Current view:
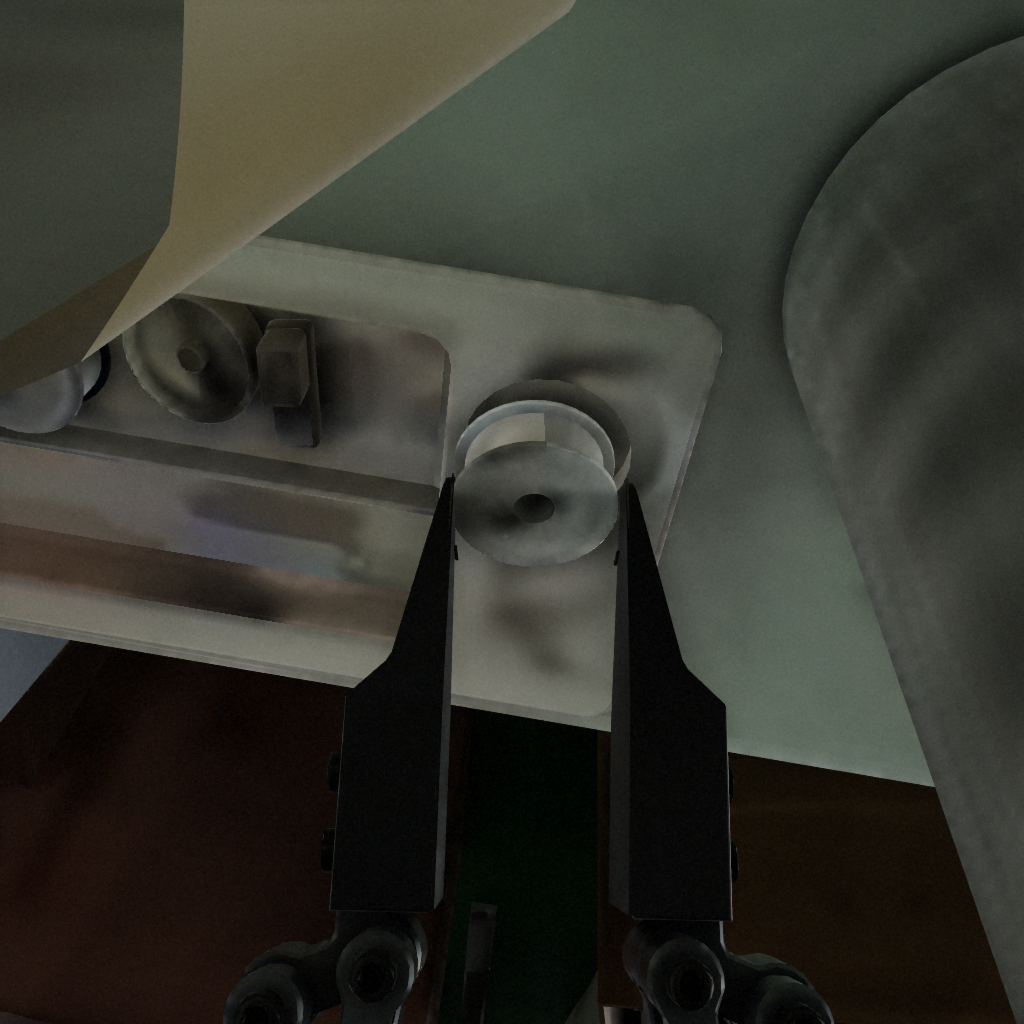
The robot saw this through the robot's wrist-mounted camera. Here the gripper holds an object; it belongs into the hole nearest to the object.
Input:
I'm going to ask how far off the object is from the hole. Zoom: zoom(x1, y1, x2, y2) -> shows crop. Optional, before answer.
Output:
zoom(340, 220, 690, 570)
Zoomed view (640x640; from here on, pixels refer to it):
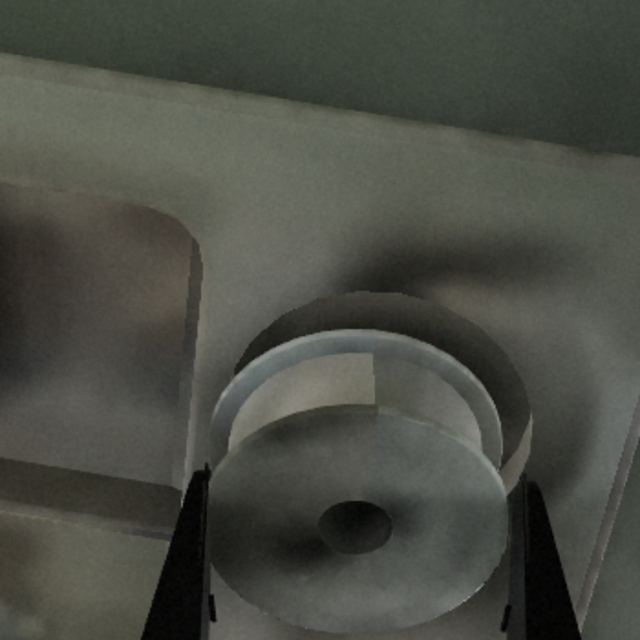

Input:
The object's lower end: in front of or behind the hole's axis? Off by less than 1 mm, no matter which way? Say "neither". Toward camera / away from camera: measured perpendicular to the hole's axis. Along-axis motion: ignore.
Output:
neither

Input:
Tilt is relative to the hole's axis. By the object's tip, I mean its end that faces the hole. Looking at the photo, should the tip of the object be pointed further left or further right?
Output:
It should be pointed further right.

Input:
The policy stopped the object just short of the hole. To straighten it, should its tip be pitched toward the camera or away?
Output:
Its tip should be pitched away from the camera.

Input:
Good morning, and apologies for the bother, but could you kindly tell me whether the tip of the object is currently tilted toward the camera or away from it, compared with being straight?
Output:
Toward
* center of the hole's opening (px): (376, 427)
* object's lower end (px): (354, 445)
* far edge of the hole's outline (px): (357, 549)
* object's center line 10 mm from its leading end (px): (355, 524)
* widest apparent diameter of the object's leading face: 292 px
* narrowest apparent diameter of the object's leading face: 221 px
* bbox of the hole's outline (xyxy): [223, 291, 532, 549]
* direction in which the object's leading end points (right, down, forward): [0.02, -0.69, 0.72]
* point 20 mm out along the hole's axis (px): (356, 566)
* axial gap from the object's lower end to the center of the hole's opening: 3.6 mm
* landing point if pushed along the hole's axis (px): (358, 422)
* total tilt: 8°
